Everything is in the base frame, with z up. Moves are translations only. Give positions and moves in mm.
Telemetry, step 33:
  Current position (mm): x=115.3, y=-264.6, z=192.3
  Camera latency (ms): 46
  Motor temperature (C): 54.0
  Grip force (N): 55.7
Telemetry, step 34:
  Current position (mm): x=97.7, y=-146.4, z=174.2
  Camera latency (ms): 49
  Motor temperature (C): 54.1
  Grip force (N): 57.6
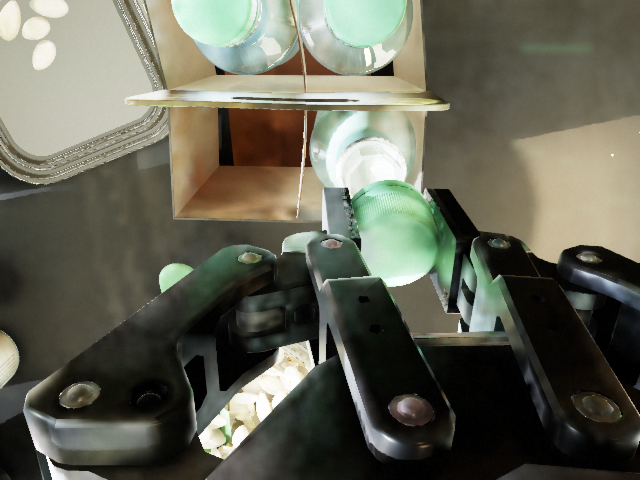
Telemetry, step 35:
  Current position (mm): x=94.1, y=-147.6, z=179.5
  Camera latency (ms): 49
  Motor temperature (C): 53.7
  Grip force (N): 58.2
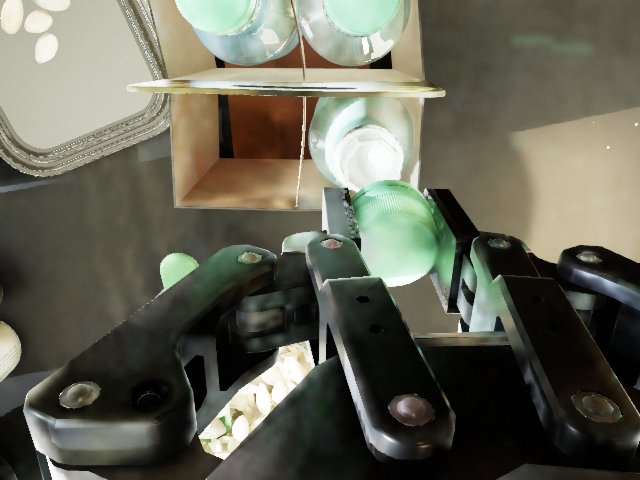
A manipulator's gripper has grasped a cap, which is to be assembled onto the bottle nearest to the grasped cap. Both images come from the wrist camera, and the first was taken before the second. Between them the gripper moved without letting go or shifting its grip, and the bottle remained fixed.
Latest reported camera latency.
49 ms

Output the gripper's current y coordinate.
-147.6 mm

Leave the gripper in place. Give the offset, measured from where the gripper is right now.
x=0.0, y=0.0, z=0.0

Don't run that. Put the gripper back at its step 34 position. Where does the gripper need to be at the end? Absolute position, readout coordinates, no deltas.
x=97.7, y=-146.4, z=174.2
